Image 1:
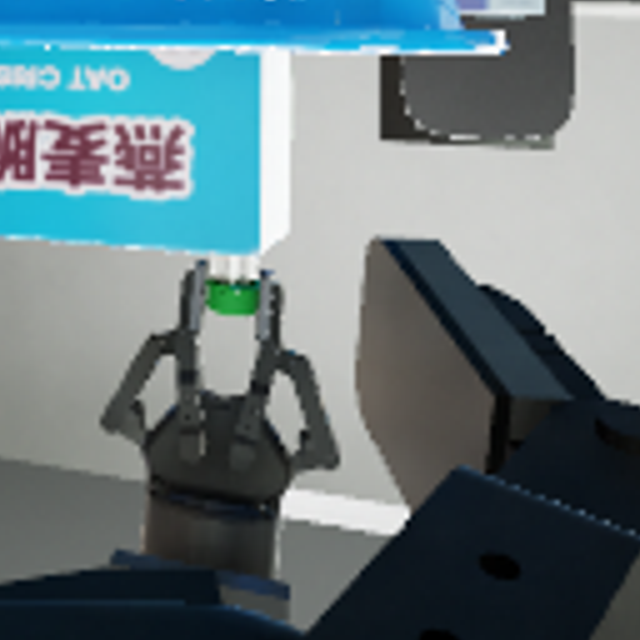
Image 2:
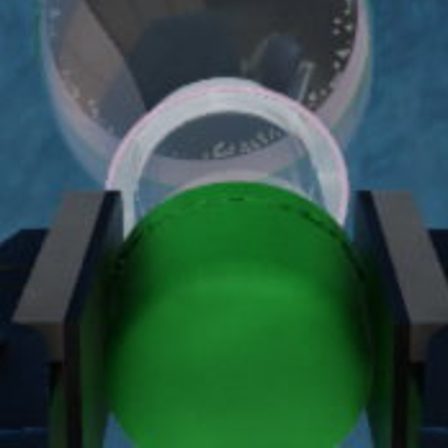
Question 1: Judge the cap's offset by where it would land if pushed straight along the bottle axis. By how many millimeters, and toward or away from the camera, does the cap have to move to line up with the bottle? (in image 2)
2 mm toward the camera.

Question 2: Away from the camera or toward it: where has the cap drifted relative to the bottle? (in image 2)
Away from it

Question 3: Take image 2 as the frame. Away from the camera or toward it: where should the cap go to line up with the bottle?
Toward it

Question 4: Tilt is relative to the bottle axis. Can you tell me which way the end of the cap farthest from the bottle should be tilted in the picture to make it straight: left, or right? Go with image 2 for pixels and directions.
Right

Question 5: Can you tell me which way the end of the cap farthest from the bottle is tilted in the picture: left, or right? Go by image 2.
Left

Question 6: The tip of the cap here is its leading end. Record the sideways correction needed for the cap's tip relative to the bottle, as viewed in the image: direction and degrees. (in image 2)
Left, 4°

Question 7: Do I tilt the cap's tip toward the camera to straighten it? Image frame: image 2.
No.

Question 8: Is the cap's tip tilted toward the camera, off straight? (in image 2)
Yes.

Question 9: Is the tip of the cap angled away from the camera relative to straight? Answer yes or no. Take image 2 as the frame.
no
